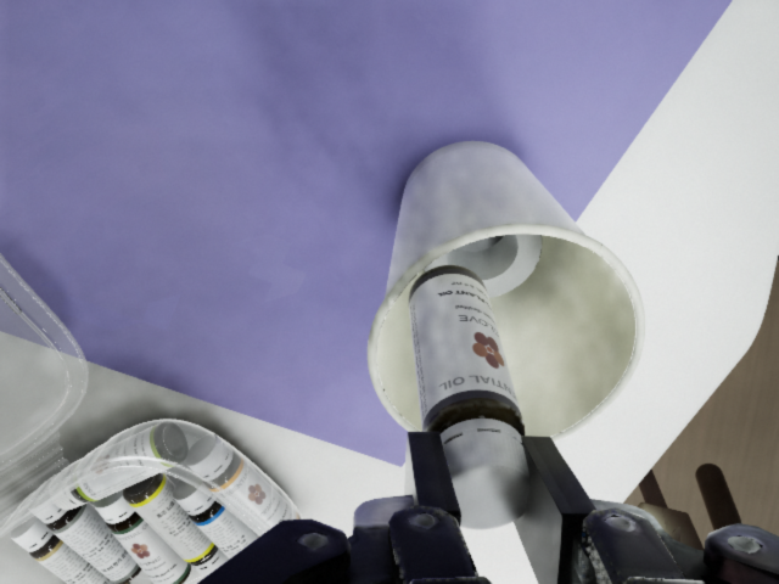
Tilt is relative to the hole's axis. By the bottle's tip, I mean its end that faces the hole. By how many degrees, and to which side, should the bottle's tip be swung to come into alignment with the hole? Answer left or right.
2 degrees, right

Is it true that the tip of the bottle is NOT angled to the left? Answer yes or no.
no

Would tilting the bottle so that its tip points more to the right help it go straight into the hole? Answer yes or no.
yes

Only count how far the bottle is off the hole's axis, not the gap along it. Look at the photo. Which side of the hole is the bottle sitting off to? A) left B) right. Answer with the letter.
A

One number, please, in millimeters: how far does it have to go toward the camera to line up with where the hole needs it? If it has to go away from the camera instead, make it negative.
-19.4 mm

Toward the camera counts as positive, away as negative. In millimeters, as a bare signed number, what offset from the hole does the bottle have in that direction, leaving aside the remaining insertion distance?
19.4

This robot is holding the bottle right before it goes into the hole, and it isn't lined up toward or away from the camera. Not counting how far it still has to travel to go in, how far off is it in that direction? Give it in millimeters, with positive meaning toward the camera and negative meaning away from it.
+19.4 mm

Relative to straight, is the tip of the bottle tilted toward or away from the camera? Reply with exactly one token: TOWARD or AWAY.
TOWARD

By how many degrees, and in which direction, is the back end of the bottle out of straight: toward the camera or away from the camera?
2°, away from the camera

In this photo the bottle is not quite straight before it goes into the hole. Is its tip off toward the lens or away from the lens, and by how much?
Toward the lens, 2°
